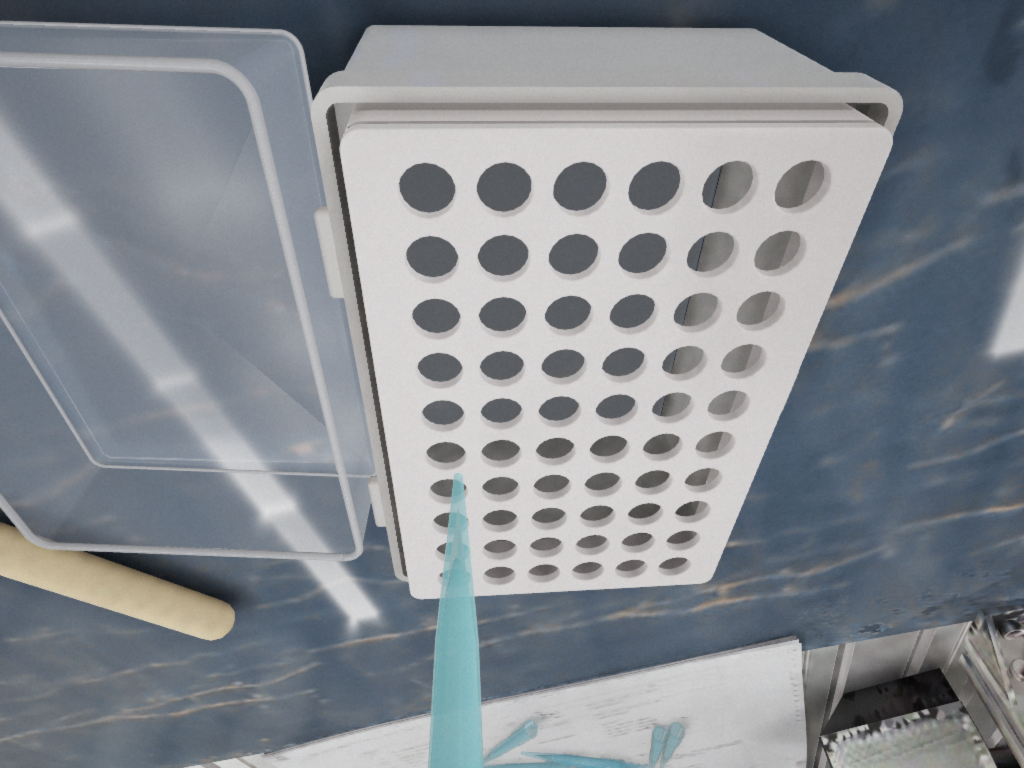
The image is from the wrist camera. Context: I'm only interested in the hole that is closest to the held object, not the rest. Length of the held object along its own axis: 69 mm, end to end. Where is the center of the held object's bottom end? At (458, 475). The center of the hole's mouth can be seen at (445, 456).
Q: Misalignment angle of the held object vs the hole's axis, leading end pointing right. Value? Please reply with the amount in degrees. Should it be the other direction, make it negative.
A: 1
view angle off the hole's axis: 47 deg
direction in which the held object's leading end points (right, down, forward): [-0.06, -0.64, 0.76]
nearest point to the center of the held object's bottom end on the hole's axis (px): (445, 483)
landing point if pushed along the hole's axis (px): (458, 449)
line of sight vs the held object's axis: 48 deg

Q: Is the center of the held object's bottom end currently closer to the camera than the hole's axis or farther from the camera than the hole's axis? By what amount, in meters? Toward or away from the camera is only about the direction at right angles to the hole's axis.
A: closer, 0.0021 m

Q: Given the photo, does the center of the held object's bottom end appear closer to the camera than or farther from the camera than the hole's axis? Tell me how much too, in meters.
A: closer, 0.0021 m

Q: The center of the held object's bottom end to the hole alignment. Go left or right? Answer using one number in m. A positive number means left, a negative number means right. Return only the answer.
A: 0.0023

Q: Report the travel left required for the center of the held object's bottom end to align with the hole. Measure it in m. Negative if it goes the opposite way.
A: 0.0023
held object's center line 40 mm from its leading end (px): (456, 705)
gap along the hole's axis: 0.0066 m
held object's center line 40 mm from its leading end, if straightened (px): (460, 706)
